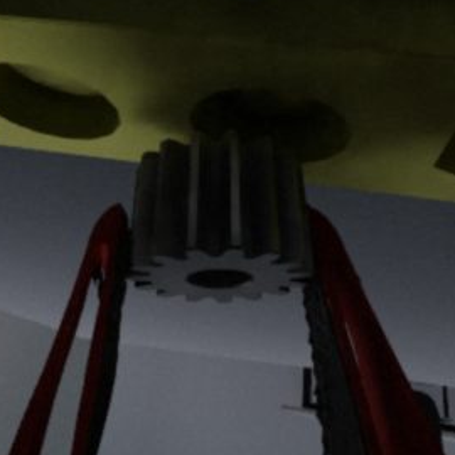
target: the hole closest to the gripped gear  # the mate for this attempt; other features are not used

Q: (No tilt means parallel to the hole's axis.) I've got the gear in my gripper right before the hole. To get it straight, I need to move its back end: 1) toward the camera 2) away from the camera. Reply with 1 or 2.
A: 2

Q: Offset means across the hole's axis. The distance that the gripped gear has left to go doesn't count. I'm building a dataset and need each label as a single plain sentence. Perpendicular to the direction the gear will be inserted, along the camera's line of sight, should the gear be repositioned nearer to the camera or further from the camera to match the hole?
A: It should be repositioned nearer to the camera.

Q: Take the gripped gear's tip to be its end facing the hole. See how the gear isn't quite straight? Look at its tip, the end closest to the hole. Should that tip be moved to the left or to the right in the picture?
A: Right

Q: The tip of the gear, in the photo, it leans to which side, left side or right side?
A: left

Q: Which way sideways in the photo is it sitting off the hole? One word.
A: left

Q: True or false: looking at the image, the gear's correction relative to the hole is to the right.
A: True
